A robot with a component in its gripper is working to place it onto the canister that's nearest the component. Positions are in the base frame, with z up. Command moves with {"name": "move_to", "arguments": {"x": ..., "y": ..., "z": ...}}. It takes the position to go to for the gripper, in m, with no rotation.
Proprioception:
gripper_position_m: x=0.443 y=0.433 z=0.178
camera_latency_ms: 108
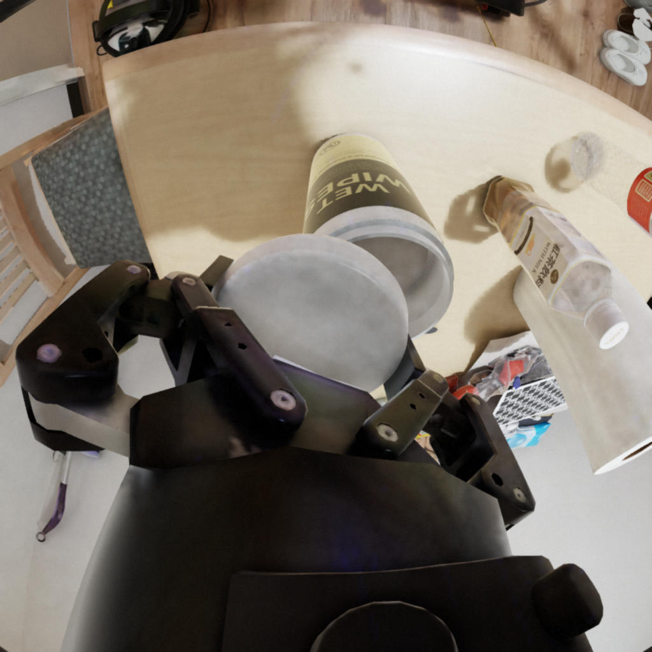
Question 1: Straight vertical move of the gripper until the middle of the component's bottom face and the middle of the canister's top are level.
{"name": "move_to", "arguments": {"x": 0.443, "y": 0.433, "z": 0.157}}
